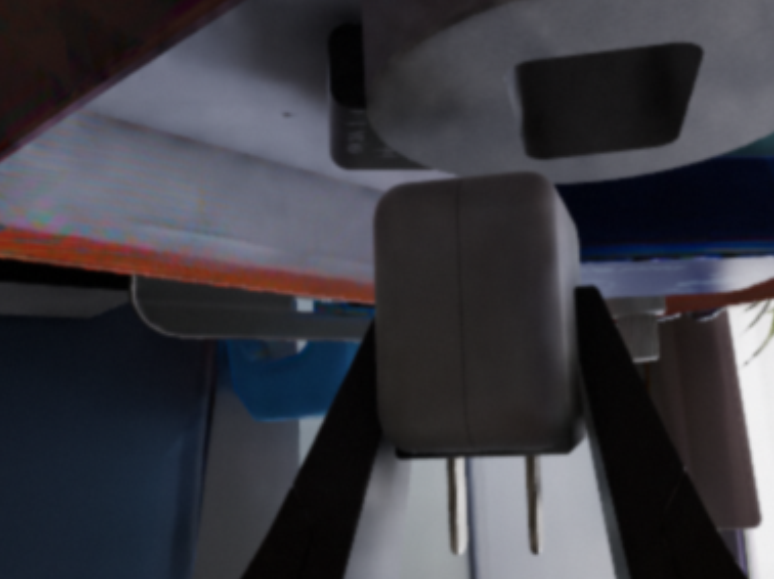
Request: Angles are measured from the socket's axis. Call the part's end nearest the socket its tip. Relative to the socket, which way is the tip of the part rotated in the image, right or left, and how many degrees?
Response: Right, 2 degrees
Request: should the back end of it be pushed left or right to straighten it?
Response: right
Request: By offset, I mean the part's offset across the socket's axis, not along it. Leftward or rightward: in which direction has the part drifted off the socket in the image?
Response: Leftward
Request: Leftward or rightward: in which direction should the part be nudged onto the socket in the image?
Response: Rightward
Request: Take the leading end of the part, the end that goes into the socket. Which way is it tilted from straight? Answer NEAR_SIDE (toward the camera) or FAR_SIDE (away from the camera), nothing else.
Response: NEAR_SIDE
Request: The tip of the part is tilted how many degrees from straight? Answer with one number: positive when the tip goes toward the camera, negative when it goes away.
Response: +3°
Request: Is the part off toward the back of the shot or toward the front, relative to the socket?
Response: Toward the front
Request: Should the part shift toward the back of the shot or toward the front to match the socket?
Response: Toward the back
